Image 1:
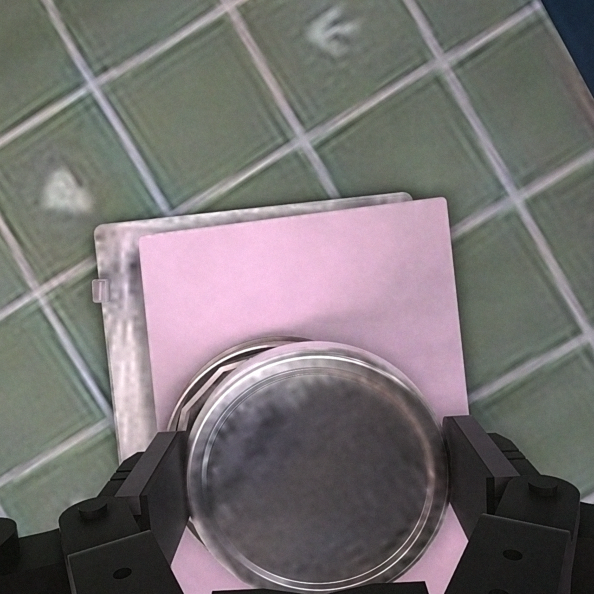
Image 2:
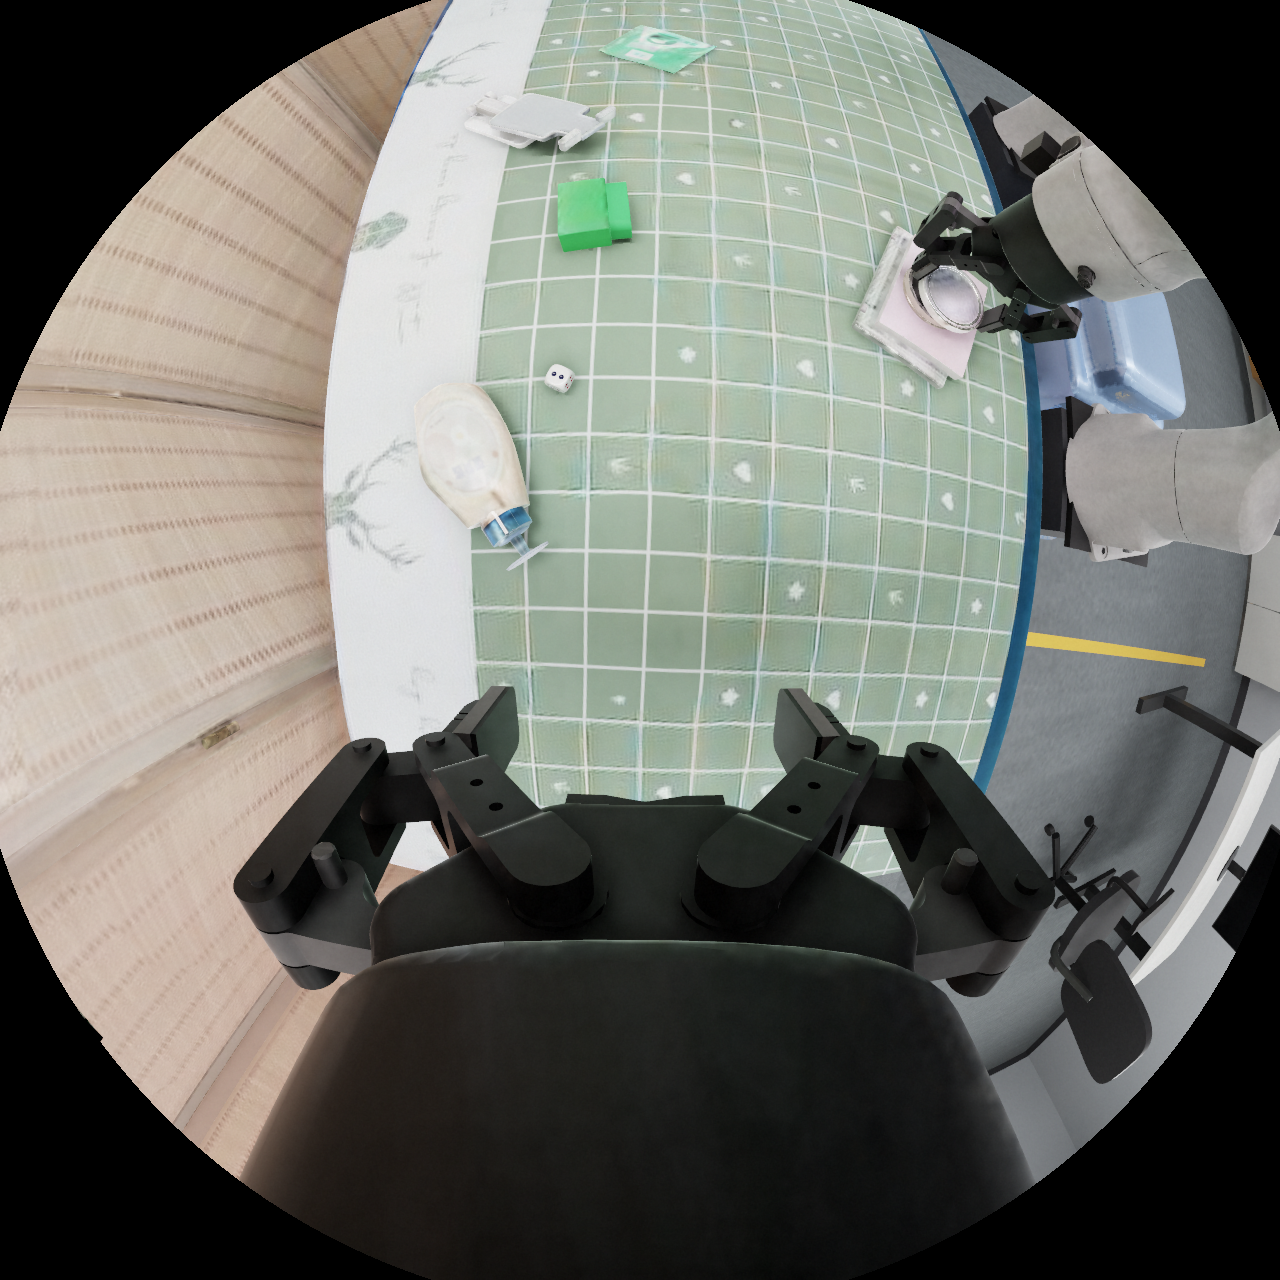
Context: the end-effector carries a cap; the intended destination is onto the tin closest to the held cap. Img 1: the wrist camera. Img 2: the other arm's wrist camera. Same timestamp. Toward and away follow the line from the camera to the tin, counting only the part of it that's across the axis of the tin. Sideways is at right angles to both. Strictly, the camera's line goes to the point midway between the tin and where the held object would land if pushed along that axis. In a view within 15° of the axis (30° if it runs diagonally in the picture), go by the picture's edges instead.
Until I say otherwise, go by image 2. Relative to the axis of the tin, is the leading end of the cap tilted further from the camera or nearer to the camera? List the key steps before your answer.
Leading end at (949, 298)
10 mm back along its center line: (955, 295)
If it were straight, that would be at (956, 294)
The difference has a component of 0.5 px nearer to the camera
At about 0.69 px/mm, that's 0.5 / 0.69 = 0.7 mm
Its tail end leans asin(0.7 / 10) = 4° that way, so its leading end points further from the camera
Final answer: further
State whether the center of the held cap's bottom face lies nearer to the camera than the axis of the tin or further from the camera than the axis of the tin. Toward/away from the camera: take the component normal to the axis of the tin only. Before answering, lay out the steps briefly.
Image 2: leading end at (949, 298), tin at (939, 293)
Image 1: leading end at (316, 466), tin at (280, 462)
Let g be the gap along the axis, d the offset away from image 2's camera, and s the offset downward in image 2
s ≈ 9.0 mm
In image 2 it looks 5.5 mm out along the axis: 0.71 g + 0.71 d - 0.01 s = 5.5
In image 1 it looks -0.6 mm out along the axis: 0.33 g - 0.93 d + 0.15 s = -0.6
Solving: g = 4.3 mm, d = 3.6 mm
Final answer: further
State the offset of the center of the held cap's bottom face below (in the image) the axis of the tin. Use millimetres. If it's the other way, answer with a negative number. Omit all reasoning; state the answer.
+9.0
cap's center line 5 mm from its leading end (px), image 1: (316, 474)
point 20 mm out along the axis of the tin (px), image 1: (275, 491)
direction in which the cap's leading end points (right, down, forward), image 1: [0.02, -0.13, 0.99]
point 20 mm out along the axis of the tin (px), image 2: (951, 285)
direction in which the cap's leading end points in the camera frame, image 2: [0.04, -0.33, 0.94]
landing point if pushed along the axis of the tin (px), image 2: (947, 300)
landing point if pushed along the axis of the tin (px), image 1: (316, 460)
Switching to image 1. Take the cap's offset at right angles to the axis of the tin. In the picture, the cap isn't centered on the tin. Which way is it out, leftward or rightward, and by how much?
Rightward, 9.6 mm
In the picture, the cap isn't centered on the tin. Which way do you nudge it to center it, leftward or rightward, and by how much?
Leftward, 9.6 mm
